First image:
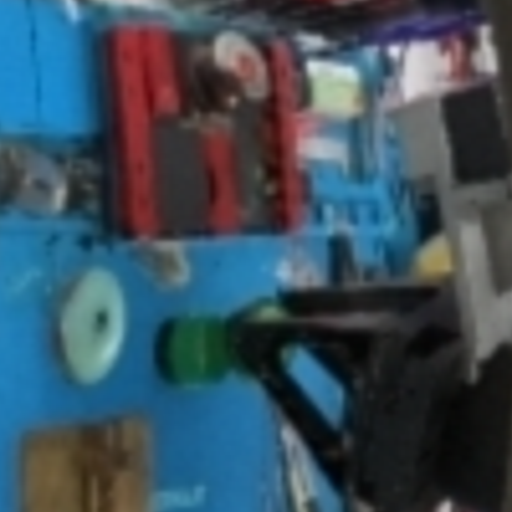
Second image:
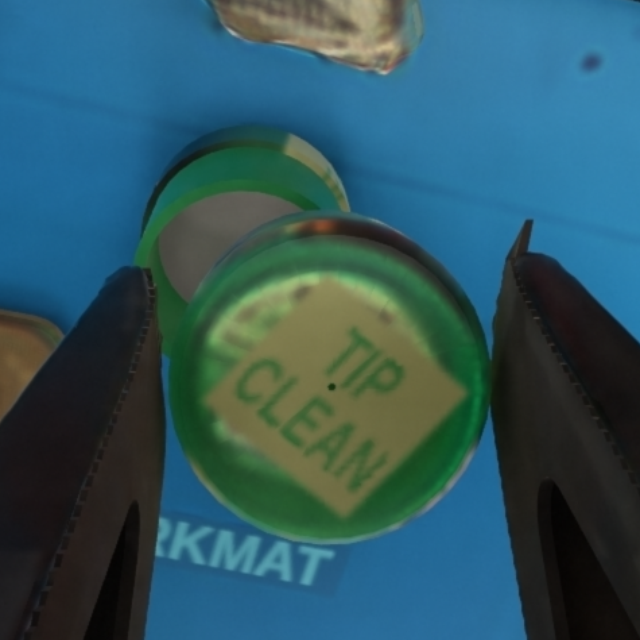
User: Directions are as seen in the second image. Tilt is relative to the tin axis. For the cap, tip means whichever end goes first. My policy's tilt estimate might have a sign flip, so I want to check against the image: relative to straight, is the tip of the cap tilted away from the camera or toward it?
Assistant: The tip is tilted away from the camera.

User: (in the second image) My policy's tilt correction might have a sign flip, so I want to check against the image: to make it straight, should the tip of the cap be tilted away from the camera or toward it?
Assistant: The tip should be tilted toward the camera.

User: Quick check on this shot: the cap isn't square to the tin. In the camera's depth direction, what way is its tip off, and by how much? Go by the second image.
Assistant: Away from the camera, 17°

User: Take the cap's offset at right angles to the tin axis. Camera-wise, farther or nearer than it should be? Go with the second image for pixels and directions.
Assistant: Farther

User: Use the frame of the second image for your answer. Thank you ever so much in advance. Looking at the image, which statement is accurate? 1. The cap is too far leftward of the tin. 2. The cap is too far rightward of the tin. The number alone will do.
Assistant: 2

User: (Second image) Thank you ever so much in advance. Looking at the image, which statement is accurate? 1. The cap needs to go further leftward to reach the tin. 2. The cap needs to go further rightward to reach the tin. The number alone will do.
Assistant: 1
